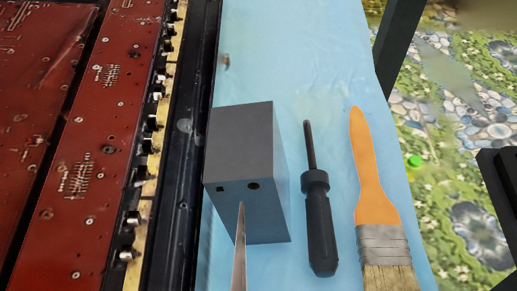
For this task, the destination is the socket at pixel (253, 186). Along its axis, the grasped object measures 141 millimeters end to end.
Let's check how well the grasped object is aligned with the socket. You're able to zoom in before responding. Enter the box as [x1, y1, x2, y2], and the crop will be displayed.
[190, 150, 300, 260]
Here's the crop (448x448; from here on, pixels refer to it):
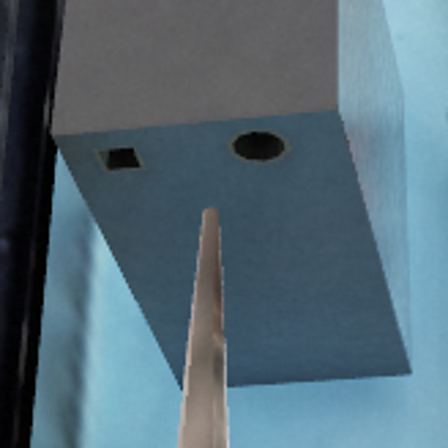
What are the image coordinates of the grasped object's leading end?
(211, 212)
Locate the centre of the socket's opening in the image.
(258, 146)
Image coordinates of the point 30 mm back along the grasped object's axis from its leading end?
(204, 408)
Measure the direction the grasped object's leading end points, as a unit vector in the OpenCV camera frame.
[0.00, -0.63, 0.77]
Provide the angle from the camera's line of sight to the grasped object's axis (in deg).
46.8 deg
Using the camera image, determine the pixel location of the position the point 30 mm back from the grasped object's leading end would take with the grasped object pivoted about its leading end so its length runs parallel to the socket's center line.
(200, 437)
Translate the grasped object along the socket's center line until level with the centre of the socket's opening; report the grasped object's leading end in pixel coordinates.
(215, 129)
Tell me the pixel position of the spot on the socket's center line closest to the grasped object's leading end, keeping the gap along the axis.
(256, 229)
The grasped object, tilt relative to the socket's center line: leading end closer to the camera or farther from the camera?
Farther
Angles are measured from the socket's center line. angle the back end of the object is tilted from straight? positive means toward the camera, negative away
+12.0°
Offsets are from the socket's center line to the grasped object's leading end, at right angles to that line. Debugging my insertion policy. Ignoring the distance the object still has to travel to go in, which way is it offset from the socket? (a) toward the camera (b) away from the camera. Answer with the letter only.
a
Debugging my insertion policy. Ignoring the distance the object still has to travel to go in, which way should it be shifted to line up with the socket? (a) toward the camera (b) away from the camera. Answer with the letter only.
b
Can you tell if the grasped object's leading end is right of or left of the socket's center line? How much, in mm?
Left, 5.8 mm
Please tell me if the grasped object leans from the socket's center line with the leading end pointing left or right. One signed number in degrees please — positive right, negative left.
-0.6
